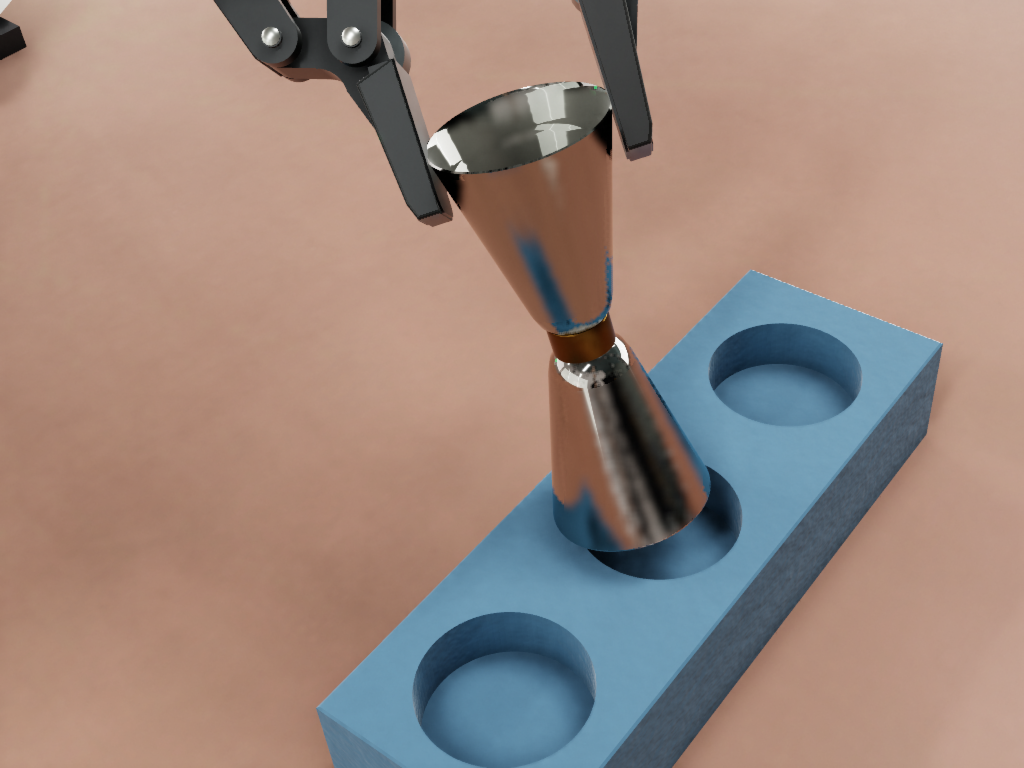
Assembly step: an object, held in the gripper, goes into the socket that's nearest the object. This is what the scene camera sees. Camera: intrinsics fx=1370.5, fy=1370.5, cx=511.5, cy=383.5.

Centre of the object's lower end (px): [631, 496]
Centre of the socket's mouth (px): [658, 514]
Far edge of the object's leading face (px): [633, 447]
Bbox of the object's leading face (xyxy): [553, 446, 710, 552]
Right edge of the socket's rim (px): [742, 513]
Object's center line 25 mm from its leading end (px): [610, 427]
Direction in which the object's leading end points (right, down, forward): [0.28, 0.80, 0.53]
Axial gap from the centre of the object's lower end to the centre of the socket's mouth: 7.8 mm
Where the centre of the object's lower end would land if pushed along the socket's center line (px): [631, 515]
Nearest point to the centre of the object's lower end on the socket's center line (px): [658, 495]
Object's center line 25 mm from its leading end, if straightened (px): [629, 434]

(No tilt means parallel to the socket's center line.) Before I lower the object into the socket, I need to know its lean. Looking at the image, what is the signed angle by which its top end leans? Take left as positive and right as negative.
12°

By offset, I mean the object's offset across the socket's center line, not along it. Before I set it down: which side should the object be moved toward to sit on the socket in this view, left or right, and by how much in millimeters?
Right, 7.5 millimeters

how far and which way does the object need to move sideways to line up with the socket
7.5 mm right

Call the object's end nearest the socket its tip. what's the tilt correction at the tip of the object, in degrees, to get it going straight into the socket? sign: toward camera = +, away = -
-9°

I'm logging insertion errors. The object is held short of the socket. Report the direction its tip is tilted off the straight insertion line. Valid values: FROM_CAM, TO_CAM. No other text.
TO_CAM
